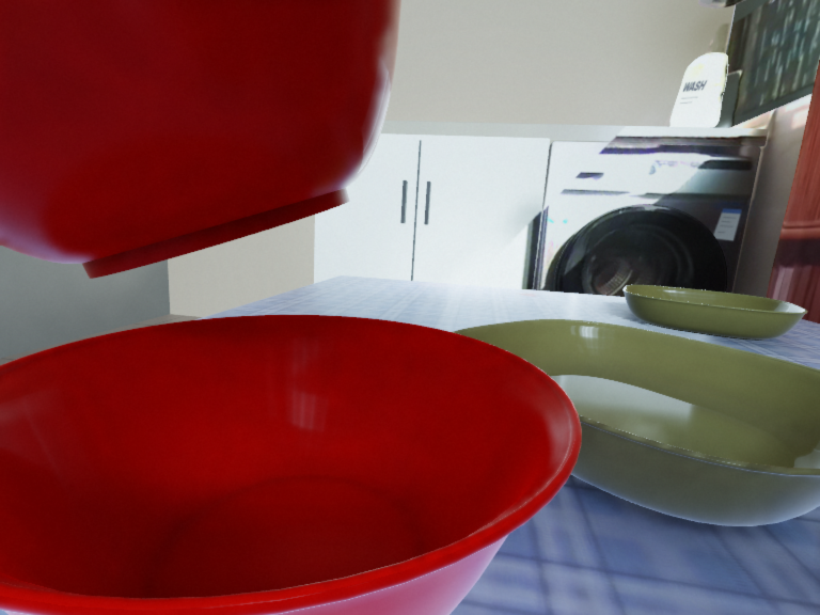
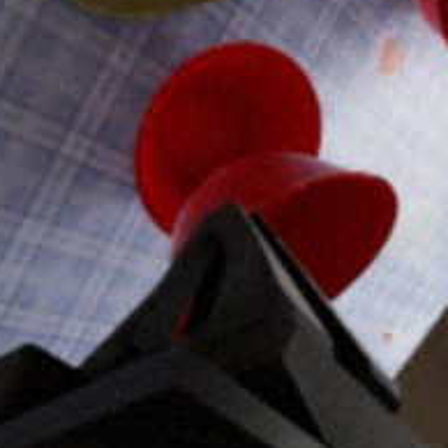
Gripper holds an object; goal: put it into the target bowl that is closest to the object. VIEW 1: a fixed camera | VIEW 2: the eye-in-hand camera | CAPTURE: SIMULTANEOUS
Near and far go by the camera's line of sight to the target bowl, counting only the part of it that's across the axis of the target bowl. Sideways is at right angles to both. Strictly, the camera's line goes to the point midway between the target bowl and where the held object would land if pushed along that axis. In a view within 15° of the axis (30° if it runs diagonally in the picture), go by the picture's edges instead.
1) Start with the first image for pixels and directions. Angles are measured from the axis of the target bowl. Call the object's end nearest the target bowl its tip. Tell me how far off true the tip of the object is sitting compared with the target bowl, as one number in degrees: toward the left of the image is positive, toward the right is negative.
-20.1°
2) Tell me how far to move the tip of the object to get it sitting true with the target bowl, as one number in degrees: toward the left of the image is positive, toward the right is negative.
20.1°
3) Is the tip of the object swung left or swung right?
It's swung right.
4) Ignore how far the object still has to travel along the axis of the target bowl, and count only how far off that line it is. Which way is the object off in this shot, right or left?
It's off to the left.
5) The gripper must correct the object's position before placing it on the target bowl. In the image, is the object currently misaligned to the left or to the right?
To the left
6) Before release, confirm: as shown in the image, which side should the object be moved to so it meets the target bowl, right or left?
Right
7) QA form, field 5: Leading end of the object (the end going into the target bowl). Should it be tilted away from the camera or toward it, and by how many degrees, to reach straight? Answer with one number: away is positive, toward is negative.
-1.5°
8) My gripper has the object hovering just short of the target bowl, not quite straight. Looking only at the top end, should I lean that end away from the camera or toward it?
Away from the camera.
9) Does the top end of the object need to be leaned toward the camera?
No
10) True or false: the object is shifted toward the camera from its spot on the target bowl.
False
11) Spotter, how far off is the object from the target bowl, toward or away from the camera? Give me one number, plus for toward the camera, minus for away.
-14.8 mm
